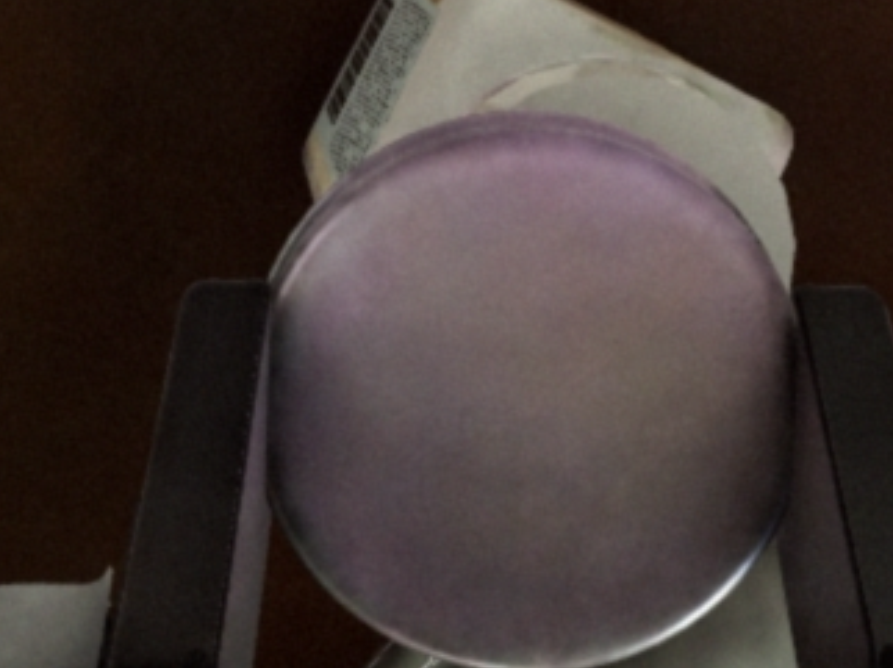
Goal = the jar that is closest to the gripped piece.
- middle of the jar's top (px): (609, 263)
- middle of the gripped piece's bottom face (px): (525, 379)
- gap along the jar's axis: 34 mm
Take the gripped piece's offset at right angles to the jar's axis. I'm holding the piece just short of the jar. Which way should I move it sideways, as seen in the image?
Right.
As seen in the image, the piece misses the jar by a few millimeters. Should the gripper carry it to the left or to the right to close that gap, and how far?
To the right, 14 mm
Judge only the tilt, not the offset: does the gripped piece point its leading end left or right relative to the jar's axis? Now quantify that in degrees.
right, 5.5°
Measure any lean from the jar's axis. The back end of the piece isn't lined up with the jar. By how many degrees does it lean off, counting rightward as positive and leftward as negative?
-5.5°
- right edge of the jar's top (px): (795, 255)
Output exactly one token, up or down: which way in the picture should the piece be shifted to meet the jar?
up
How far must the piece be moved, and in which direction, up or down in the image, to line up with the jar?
1 mm up
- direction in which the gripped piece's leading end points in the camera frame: [-0.07, -0.14, 0.99]
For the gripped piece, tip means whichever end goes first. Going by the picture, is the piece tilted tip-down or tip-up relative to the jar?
tip-down
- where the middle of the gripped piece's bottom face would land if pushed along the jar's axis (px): (471, 275)
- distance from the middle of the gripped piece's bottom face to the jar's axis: 14 mm
